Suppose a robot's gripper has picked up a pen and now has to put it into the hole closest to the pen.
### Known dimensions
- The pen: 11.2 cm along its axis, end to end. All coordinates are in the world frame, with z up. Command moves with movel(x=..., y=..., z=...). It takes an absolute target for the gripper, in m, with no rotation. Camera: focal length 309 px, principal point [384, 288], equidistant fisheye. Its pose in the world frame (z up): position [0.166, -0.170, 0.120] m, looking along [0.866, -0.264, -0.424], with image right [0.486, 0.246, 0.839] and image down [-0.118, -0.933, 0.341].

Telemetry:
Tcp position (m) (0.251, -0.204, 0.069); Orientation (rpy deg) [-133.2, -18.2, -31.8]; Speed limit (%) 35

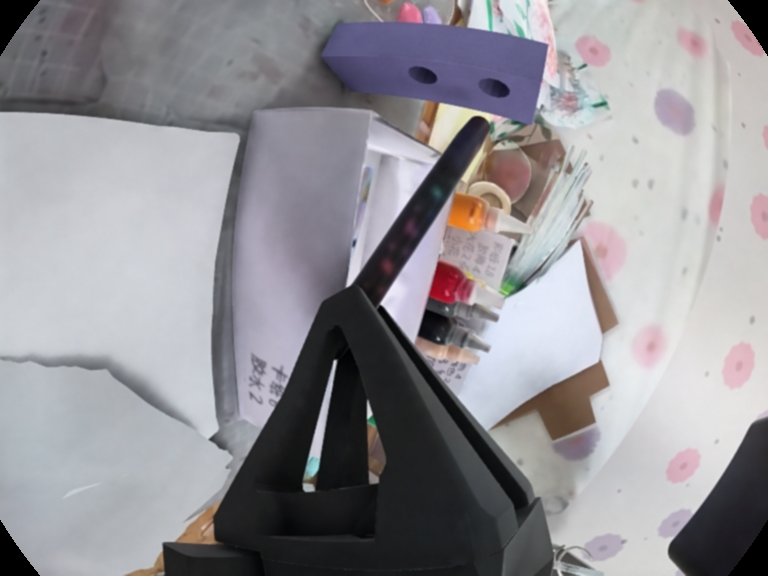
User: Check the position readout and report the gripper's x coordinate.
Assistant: 0.251 m

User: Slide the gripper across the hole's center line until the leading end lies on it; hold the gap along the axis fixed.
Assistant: movel(x=0.248, y=-0.203, z=0.071)

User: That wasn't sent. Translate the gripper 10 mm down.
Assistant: movel(x=0.251, y=-0.204, z=0.059)
